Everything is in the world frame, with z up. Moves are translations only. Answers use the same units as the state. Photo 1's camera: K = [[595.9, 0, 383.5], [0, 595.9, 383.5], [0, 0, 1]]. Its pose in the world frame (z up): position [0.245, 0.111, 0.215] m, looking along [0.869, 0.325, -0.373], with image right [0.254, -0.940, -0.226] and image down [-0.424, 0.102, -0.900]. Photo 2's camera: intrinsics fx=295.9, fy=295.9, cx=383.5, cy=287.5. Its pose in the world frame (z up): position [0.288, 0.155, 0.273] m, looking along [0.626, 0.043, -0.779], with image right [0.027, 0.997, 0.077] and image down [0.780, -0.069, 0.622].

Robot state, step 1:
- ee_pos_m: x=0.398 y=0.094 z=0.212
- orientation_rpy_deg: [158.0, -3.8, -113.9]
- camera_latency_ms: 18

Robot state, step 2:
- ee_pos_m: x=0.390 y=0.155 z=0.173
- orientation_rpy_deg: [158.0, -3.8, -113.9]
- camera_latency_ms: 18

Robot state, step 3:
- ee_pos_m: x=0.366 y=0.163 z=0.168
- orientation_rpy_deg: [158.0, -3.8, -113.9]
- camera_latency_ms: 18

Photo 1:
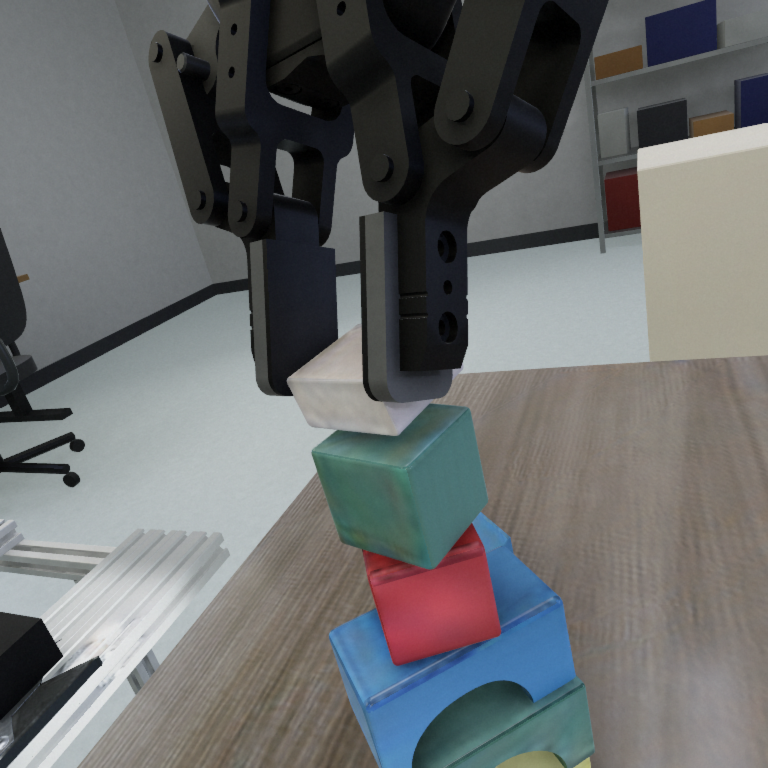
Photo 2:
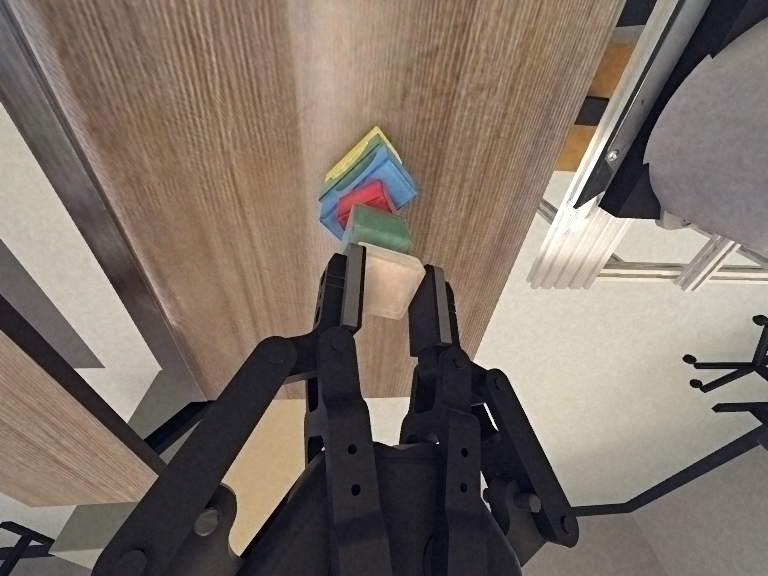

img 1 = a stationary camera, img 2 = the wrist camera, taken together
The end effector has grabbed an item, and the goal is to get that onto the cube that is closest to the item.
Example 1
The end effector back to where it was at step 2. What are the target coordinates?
x=0.390 y=0.155 z=0.173

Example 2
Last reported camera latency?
18 ms
